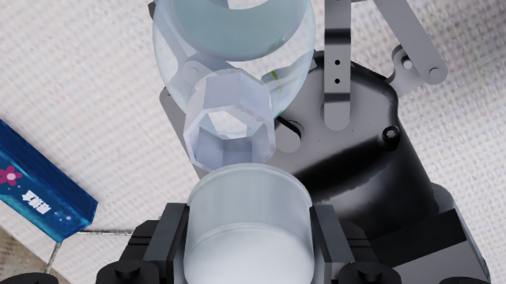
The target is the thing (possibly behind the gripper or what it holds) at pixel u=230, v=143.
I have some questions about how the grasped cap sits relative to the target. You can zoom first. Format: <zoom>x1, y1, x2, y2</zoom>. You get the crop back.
<zoom>120, 24, 380, 284</zoom>
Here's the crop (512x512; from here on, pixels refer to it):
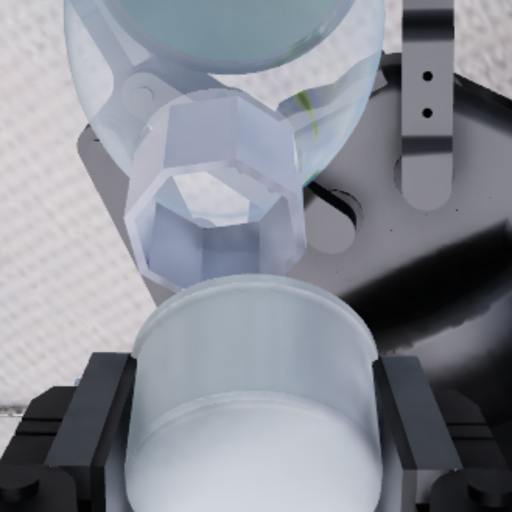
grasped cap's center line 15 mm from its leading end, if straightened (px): (254, 449)
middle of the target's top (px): (216, 235)
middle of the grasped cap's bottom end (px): (254, 367)
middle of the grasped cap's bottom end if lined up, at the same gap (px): (212, 317)
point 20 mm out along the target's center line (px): (212, 326)
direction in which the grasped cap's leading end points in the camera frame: [0.00, -0.61, 0.79]
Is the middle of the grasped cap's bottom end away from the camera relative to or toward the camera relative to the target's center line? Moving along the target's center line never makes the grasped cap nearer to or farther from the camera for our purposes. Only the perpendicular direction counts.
away
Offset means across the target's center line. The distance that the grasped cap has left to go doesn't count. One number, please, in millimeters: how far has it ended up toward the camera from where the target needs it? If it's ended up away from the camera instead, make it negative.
-9.0 mm
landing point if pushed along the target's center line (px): (254, 283)
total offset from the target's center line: 10.7 mm
